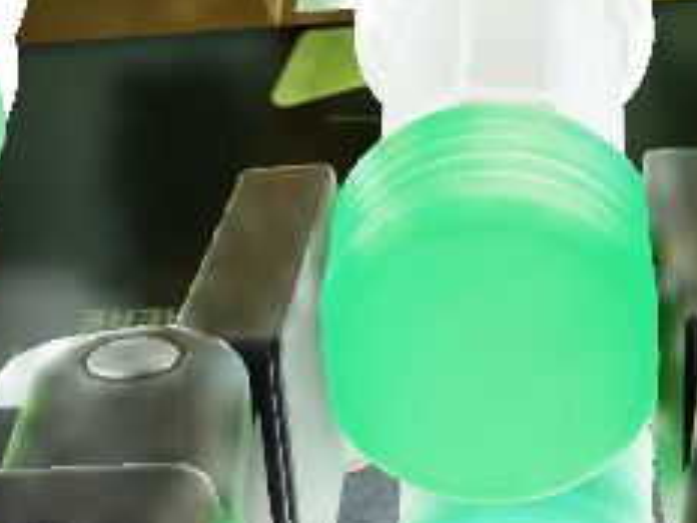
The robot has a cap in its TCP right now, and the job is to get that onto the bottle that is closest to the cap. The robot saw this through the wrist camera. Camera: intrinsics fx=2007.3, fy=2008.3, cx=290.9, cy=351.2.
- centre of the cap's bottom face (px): (494, 243)
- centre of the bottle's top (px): (498, 177)
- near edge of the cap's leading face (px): (498, 93)
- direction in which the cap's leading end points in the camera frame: [0.11, -0.52, 0.85]
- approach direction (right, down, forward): [0.08, -0.75, 0.66]
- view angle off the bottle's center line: 43°
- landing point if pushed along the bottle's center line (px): (495, 175)
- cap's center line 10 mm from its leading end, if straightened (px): (491, 340)
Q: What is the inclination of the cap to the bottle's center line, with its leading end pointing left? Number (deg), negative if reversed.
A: -1
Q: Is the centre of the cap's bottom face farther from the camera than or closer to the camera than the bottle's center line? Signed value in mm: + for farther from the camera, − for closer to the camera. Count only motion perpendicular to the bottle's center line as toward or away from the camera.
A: -0.2
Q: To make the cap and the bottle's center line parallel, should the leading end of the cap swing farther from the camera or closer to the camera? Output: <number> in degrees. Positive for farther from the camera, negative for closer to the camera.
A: -17
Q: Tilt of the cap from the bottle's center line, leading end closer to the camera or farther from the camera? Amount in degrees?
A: 17° farther
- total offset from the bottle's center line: 0.3 mm
